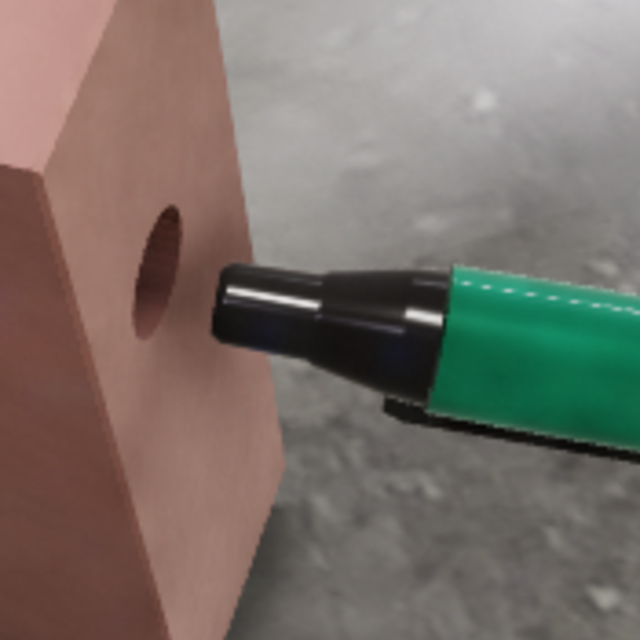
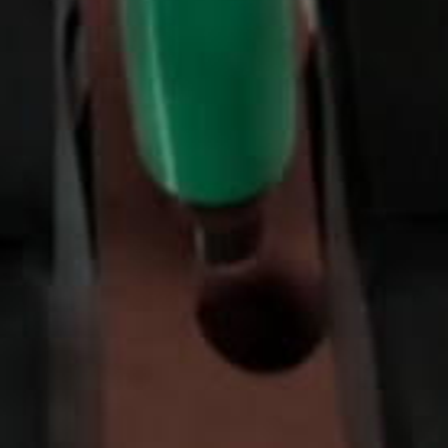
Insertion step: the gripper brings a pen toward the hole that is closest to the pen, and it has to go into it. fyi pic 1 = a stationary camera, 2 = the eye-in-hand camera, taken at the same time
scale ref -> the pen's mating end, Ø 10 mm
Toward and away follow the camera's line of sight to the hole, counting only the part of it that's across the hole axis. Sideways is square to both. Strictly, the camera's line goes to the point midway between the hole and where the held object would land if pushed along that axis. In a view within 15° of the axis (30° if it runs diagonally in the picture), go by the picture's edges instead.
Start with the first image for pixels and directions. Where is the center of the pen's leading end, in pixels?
(215, 300)

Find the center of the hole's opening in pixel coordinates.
(157, 273)

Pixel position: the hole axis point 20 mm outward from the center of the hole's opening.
(412, 333)

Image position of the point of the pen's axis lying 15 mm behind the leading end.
(405, 333)

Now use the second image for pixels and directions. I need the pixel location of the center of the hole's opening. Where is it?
(262, 307)

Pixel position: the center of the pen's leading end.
(223, 233)

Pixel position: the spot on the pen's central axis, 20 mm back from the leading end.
(214, 116)

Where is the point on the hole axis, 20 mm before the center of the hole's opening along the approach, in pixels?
(308, 219)

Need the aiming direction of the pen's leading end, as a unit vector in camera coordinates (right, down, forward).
[0.07, 0.55, 0.83]

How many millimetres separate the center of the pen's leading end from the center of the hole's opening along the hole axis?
3 mm

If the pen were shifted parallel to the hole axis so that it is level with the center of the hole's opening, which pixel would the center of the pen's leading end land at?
(216, 248)

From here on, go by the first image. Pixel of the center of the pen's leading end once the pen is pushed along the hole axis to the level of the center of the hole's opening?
(173, 290)

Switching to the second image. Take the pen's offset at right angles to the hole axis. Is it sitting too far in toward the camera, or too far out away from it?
Too far out away from it

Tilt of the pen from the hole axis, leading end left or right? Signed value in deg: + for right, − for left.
12

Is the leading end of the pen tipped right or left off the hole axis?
right
